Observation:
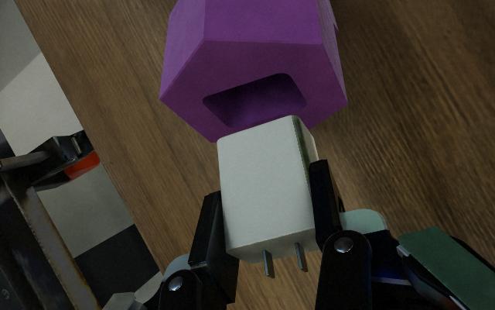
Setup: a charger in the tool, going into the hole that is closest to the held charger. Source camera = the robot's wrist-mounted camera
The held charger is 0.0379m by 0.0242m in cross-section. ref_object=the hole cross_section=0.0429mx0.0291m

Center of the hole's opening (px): [255, 102]
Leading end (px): [265, 139]
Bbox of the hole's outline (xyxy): [198, 69, 309, 129]
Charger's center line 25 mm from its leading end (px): [273, 190]
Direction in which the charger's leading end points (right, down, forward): [-0.10, -0.83, 0.55]
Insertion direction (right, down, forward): [-0.02, -0.88, 0.47]
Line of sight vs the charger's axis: 54°
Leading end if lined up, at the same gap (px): [256, 140]
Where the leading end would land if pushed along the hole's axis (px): [263, 101]

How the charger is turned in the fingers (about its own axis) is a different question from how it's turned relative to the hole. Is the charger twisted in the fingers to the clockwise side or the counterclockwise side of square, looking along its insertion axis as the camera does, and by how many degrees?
the counterclockwise side, 2 degrees

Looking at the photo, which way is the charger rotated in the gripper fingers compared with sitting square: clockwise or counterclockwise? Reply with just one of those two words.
counterclockwise

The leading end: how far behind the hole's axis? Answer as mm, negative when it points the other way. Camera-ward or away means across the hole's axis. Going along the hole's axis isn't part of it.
-1

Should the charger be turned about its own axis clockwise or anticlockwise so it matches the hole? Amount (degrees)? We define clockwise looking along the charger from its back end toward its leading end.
1° anticlockwise

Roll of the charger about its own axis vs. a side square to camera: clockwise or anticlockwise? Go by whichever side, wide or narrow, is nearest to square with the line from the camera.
Anticlockwise

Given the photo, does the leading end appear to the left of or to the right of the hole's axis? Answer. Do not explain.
Right

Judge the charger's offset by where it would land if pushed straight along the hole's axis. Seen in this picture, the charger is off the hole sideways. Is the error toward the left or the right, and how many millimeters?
Toward the right, 4 mm

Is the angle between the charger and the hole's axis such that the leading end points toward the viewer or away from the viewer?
Away

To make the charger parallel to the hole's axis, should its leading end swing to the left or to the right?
Right

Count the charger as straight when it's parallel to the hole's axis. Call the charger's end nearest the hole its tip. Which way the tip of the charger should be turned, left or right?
It should be turned to the right.
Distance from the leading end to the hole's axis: 4 mm
